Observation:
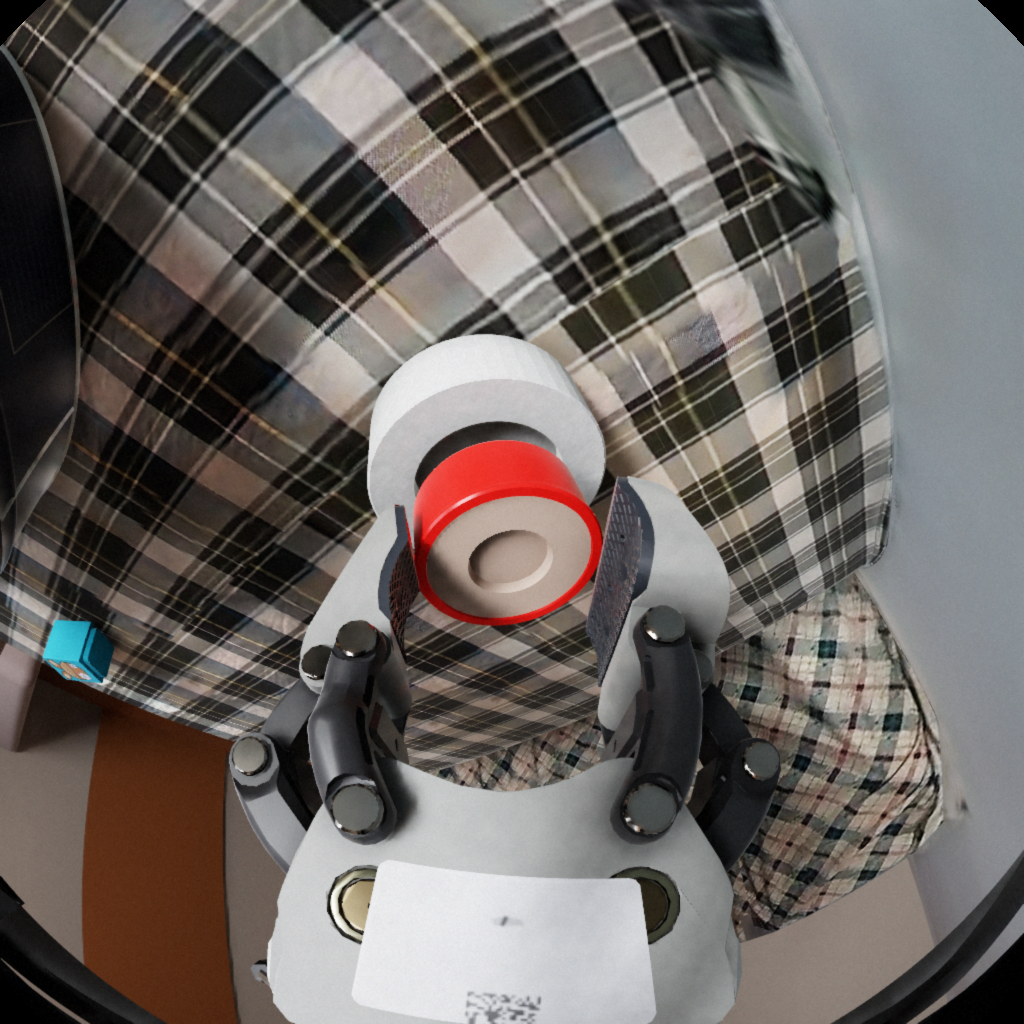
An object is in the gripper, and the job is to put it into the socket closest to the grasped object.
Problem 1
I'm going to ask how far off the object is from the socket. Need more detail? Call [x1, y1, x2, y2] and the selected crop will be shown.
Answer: [290, 300, 630, 640]
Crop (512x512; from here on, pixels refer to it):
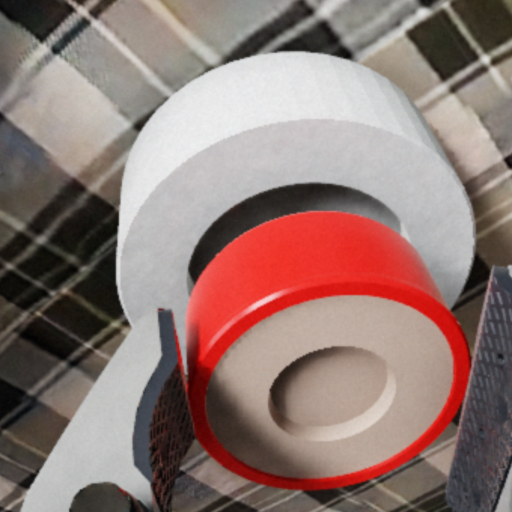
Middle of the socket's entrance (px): (301, 277)
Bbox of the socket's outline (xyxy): [187, 183, 412, 355]

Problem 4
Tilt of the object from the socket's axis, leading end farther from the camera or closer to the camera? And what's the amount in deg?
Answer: Farther, 7.2 degrees
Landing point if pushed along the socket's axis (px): (297, 259)
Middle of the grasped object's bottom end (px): (311, 317)
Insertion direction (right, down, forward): [-0.18, -0.70, 0.69]

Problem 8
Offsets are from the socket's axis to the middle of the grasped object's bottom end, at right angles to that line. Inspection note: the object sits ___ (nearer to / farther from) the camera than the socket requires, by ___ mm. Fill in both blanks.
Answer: Nearer to, 5.9 mm

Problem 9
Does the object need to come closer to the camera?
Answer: No.
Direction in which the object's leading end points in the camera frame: [-0.19, -0.61, 0.77]

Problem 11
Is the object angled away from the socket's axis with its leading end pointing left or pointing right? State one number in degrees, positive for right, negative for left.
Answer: -1.3

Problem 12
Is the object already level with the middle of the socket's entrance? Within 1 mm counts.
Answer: No
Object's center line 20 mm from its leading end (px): (328, 382)
